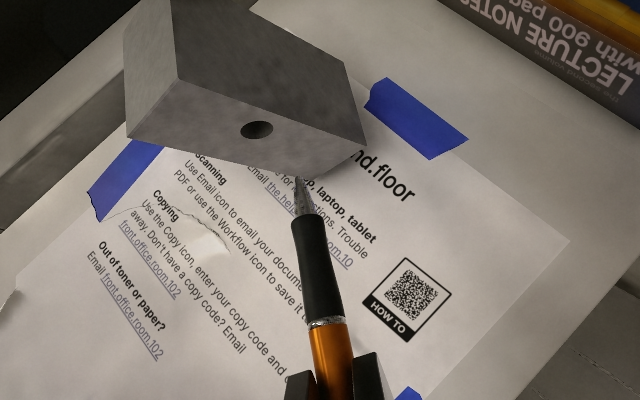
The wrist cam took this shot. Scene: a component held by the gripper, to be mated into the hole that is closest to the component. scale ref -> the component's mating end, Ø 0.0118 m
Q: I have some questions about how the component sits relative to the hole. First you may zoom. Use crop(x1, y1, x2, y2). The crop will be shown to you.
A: crop(110, 0, 450, 340)
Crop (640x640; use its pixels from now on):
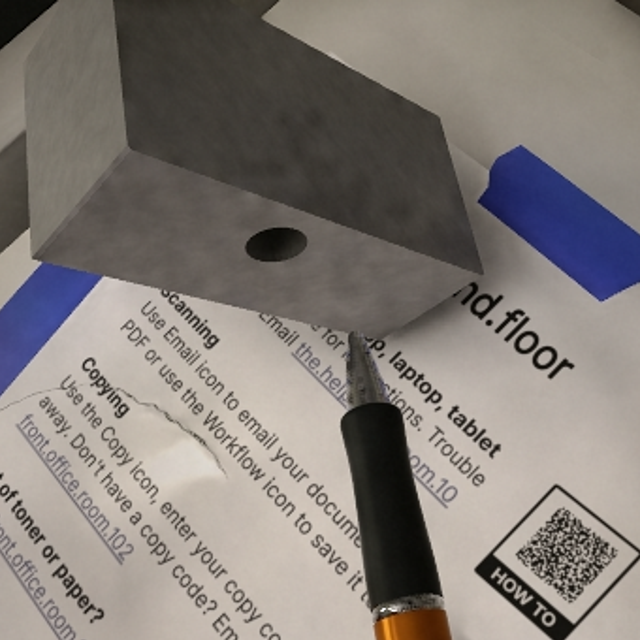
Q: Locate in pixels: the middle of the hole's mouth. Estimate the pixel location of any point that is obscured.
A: (276, 245)
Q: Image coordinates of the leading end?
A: (354, 333)
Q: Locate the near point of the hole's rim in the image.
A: (272, 228)
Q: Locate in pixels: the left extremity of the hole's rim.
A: (245, 250)
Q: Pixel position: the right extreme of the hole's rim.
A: (307, 239)
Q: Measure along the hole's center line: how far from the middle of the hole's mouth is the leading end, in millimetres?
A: 33.7 mm
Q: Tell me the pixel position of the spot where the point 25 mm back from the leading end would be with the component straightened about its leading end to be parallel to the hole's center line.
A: (379, 454)
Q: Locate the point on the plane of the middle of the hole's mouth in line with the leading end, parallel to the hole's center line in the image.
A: (325, 192)
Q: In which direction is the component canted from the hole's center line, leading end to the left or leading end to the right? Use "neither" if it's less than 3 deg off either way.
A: neither
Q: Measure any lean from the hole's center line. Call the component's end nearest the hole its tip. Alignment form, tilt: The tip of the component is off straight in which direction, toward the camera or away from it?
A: The tip is off straight by 6° away from the camera.
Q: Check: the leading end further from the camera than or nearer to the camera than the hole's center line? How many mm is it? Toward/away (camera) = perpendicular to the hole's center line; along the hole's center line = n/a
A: 16.8 mm nearer
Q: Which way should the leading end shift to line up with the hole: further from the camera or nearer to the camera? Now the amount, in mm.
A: 16.8 mm further
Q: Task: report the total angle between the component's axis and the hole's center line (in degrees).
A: 6
